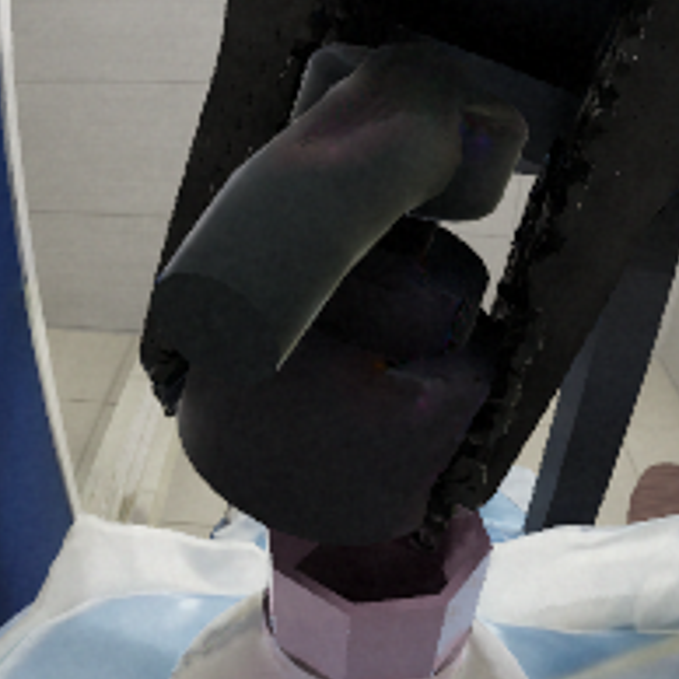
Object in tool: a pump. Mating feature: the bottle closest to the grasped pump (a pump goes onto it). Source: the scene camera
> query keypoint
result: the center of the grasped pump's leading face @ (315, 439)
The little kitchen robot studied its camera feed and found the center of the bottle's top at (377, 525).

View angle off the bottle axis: 43 deg
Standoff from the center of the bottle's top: 6.7 mm
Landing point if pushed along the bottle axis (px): (313, 483)
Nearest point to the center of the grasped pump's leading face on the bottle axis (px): (381, 480)
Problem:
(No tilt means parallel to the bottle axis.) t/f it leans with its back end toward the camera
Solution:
false
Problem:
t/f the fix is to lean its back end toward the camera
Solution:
true
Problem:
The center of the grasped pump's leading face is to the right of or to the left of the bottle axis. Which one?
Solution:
Left
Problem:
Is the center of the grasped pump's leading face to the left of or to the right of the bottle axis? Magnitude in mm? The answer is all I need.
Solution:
Left, 7.3 mm
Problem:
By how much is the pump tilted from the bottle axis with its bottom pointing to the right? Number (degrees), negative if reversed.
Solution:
-14
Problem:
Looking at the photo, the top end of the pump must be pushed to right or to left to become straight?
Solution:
left
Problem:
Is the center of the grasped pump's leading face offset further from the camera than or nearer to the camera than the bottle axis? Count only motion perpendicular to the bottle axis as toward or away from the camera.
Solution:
Further
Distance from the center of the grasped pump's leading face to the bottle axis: 9.4 mm
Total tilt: 14 deg
